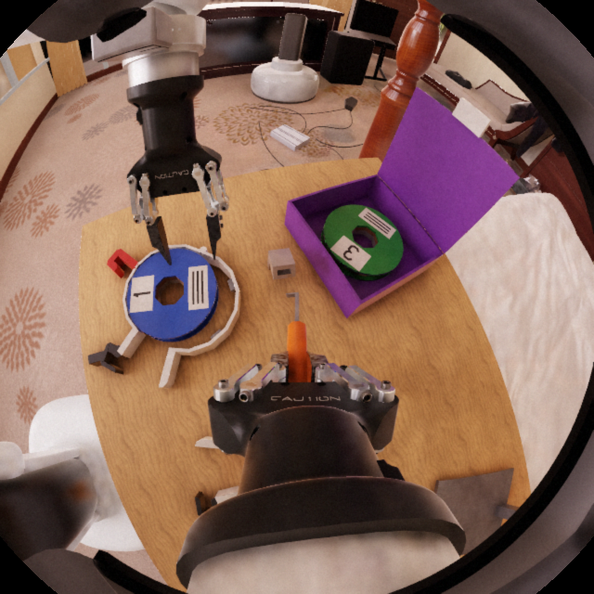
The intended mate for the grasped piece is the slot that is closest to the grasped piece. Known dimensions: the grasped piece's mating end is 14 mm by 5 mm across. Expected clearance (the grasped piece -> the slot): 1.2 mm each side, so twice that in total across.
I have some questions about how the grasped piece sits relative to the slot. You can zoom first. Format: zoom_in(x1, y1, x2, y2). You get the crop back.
zoom_in(250, 260, 350, 360)
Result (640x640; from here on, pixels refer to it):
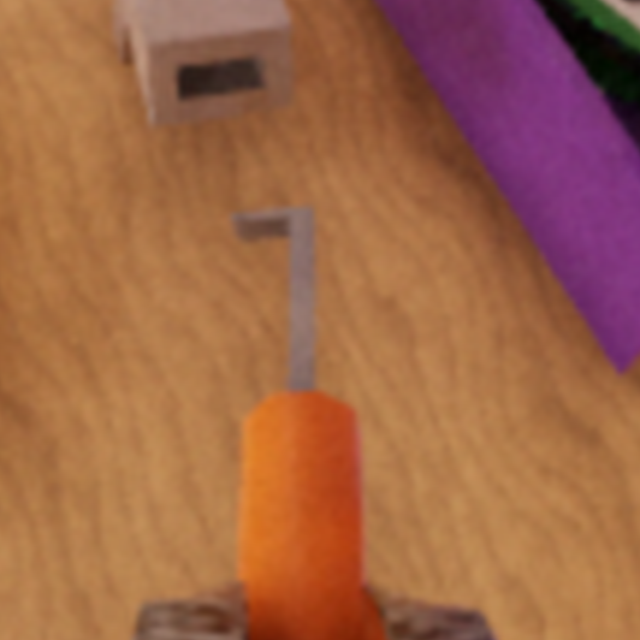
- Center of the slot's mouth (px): (220, 77)
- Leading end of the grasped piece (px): (273, 219)
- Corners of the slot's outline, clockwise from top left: (176, 67), (264, 55), (264, 88), (178, 100)
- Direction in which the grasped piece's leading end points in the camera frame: [0.00, -0.65, 0.76]
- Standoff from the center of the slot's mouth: 36.0 mm
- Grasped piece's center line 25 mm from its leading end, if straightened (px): (306, 317)
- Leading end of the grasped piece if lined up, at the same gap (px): (259, 198)
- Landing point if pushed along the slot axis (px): (234, 98)

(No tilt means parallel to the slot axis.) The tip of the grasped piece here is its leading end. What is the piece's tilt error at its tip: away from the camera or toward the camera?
The tip is off by 4° away from the camera.

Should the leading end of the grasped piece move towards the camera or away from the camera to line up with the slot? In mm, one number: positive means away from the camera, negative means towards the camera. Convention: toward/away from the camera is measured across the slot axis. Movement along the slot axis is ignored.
-5.4

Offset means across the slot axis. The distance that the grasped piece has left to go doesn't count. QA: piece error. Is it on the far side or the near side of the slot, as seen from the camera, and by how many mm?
Far side, 5.4 mm

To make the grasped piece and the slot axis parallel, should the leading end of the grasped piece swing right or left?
Left

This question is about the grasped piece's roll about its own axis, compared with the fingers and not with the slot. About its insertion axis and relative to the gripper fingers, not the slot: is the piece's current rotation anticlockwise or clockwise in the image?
anticlockwise

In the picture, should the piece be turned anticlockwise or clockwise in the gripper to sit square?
clockwise
